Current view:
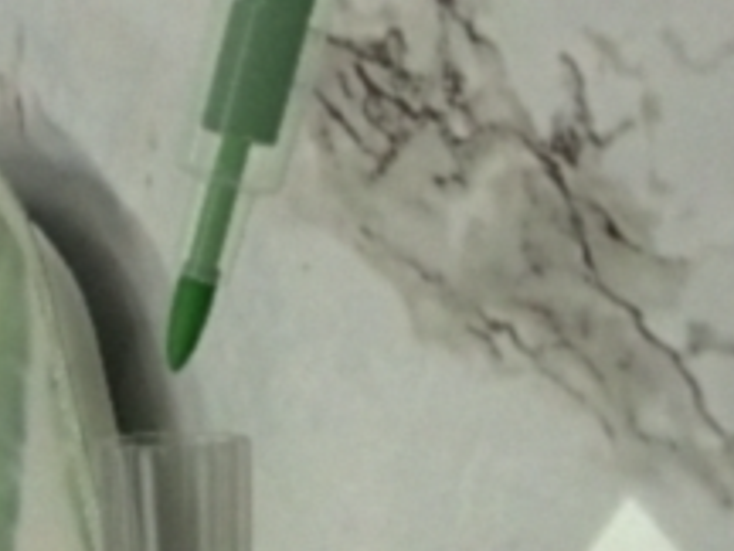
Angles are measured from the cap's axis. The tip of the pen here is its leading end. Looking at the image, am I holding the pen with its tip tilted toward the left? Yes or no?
Yes
